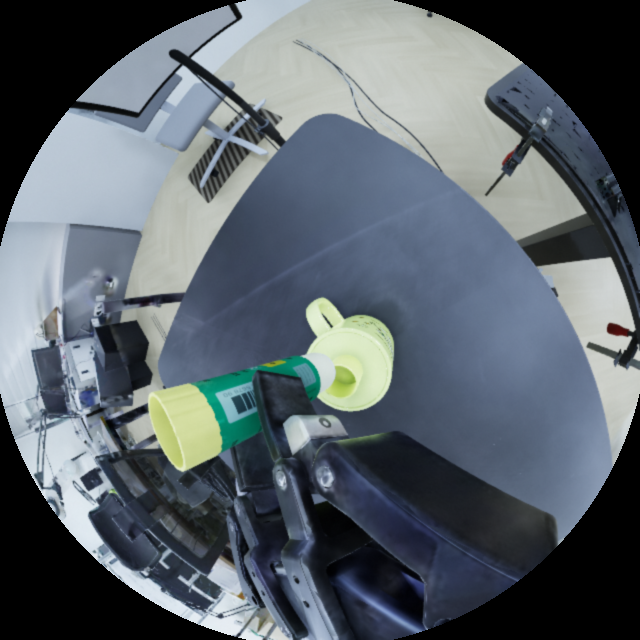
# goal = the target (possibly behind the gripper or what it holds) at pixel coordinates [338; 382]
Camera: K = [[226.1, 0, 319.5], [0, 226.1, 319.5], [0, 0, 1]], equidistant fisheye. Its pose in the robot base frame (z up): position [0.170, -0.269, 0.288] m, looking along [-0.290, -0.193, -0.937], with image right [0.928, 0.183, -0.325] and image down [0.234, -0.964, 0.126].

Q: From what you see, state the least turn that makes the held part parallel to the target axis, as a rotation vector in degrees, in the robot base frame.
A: [2, 11, 0]
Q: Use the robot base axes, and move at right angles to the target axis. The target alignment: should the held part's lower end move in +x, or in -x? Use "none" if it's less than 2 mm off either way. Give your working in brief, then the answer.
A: Move right ≈ 8.0 mm, along [0.98, 0.19, 0.00]
Move down in the image ≈ 17.4 mm, along [0.19, -0.98, 0.00]
x: 8.0 × 0.98 + 17.4 × 0.19 = 11.1 mm
=> +x
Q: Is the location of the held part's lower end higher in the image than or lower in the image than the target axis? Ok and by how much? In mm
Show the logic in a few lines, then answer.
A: Leading end at x=319, y=370, target at x=338, y=382
Gap along the axis ≈ 23.7 mm
Pushed straight in, it lands at x=329, y=360
Its miss has a component of 20.4 px up in the image
Scale that way ≈ 1.17 px/mm
Offset = 20.4 / 1.17 = 17.4 mm
=> Higher, 17.4 mm
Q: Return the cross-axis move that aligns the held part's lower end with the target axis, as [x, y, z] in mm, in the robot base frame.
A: [11.2, -15.6, 0.0]
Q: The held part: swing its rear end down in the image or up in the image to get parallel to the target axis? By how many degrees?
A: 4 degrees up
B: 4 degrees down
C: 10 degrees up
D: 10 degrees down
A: B
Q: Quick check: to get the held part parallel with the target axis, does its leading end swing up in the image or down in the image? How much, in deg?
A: Up, 4 degrees
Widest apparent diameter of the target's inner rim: 34 px
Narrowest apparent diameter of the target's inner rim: 31 px
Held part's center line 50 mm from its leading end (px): x=271, y=391
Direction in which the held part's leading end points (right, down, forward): [0.50, -0.04, 0.87]
